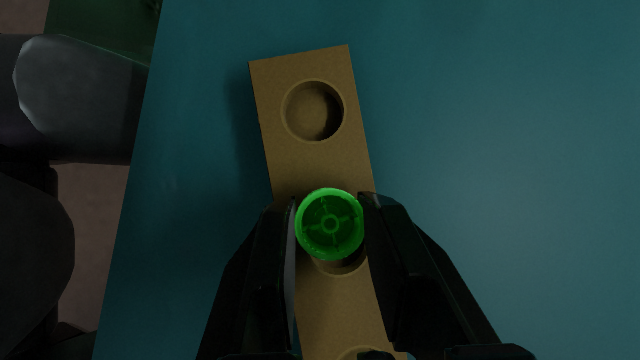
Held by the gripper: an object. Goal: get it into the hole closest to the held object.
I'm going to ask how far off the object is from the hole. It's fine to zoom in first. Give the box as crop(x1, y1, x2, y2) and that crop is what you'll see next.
crop(200, 140, 410, 350)
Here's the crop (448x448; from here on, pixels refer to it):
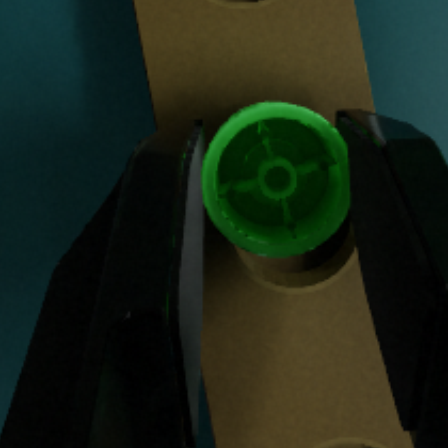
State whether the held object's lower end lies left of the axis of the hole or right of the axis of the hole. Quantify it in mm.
left, 5 mm
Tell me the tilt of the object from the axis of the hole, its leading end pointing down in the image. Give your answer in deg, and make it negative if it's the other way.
0
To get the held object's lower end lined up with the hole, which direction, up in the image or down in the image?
down
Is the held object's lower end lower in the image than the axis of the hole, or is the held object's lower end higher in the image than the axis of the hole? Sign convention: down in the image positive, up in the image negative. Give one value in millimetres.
-12
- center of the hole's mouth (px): [295, 222]
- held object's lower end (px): [272, 168]
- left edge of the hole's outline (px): [229, 222]
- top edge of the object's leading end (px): [272, 101]
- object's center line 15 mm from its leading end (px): [277, 179]
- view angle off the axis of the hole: 14°
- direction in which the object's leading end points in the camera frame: [-0.03, 0.01, 1.00]
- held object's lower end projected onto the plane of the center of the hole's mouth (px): [271, 164]
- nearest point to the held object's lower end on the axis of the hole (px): [297, 227]
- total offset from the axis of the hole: 13 mm
